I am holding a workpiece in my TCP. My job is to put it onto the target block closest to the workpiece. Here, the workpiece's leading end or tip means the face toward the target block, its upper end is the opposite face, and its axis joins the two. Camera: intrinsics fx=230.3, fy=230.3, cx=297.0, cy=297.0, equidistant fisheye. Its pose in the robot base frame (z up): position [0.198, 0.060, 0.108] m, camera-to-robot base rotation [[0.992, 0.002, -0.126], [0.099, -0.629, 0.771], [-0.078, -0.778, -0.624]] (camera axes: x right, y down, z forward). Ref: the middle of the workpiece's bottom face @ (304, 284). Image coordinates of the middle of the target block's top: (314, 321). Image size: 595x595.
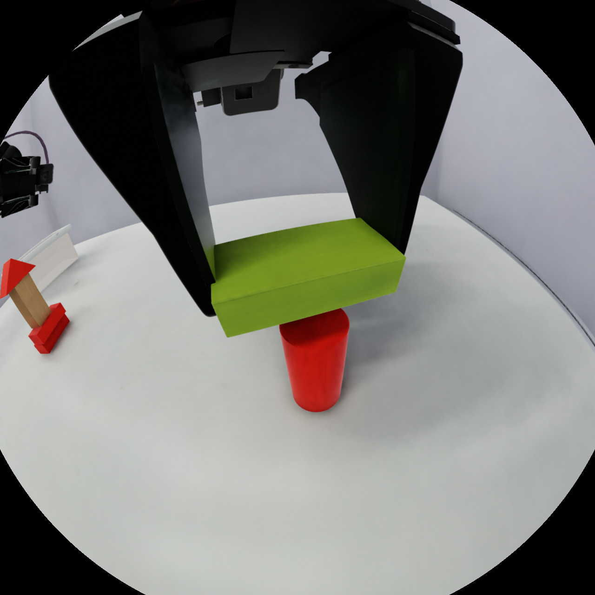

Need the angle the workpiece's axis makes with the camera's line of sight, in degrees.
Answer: 49°
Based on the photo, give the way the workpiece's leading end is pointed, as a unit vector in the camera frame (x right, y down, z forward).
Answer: [0.05, 0.71, 0.70]
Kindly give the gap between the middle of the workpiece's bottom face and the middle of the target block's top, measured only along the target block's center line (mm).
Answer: 15.8 mm
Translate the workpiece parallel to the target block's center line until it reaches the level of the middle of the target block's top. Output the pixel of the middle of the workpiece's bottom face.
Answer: (307, 321)
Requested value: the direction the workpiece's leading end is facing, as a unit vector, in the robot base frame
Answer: [-0.04, 0.10, -0.99]
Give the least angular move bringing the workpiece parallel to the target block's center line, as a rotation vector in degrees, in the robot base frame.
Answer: [-6, -2, 0]
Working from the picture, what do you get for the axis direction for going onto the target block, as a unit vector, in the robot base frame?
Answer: [0.00, 0.00, -1.00]
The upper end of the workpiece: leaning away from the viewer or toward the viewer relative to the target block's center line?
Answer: Toward
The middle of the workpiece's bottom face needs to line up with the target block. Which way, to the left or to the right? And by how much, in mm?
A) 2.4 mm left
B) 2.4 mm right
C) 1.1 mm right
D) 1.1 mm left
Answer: B
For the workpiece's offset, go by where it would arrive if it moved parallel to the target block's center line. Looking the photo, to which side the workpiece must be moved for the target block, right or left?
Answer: Right
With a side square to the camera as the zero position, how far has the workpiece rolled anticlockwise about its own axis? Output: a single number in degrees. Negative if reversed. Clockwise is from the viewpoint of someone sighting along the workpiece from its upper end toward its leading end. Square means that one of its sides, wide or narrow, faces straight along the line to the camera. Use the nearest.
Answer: +17
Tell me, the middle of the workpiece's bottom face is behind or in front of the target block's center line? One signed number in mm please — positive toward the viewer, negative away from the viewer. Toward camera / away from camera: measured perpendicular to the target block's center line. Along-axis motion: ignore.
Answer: -0.1
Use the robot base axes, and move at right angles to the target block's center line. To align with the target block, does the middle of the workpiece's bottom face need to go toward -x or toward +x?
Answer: +x
